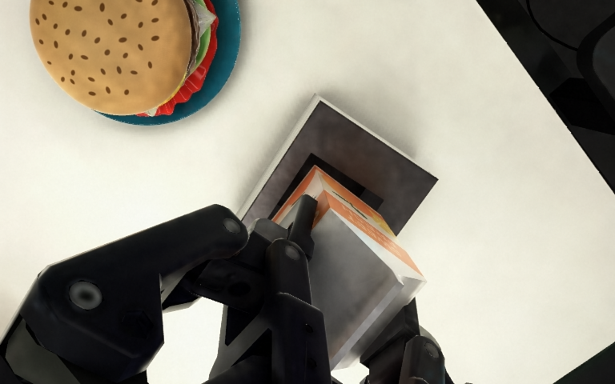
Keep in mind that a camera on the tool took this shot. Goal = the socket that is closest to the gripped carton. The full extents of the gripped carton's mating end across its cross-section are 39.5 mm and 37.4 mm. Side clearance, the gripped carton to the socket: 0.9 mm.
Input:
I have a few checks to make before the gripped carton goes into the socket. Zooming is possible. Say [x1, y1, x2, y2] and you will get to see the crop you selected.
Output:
[150, 74, 460, 384]
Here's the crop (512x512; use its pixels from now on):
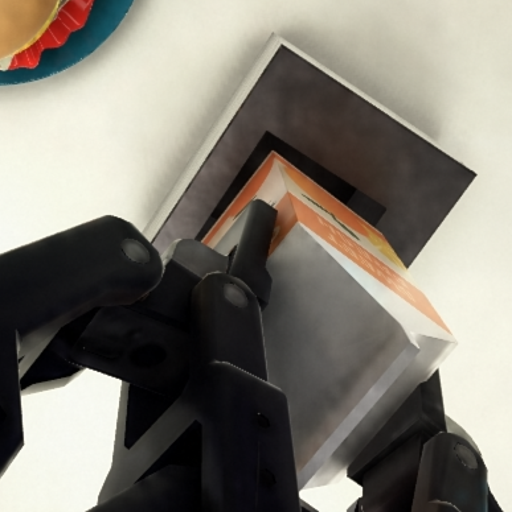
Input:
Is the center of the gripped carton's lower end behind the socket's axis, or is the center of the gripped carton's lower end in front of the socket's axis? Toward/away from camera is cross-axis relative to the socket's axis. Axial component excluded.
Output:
behind
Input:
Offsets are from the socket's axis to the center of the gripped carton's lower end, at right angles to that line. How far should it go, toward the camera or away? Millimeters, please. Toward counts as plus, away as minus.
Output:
+3.4 mm
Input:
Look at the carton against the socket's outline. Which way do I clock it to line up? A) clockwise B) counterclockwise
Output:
B
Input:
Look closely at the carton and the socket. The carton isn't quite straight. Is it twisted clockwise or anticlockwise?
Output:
clockwise
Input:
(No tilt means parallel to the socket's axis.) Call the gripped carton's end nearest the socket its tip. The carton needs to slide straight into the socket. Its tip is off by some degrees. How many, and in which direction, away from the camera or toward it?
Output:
1.6 degrees, away from the camera.
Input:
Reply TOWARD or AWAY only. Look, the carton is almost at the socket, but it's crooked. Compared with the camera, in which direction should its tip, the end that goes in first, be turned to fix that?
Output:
TOWARD
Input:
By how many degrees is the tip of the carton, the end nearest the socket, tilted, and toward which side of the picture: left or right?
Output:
1.6° to the left
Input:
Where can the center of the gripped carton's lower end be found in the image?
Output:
[287, 243]
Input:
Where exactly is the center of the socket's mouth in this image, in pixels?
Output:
[289, 226]
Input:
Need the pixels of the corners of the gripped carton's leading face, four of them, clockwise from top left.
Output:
[272, 149], [382, 233], [300, 332], [190, 253]
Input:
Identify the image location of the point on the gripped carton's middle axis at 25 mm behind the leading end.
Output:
[295, 271]
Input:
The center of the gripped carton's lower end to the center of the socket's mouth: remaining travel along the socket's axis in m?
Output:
0.0045 m
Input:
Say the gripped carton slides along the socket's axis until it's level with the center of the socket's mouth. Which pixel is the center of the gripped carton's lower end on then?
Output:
[286, 238]
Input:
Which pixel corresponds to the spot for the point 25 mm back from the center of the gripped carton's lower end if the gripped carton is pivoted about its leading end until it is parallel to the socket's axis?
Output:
[293, 274]
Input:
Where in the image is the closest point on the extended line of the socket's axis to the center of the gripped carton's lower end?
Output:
[290, 231]
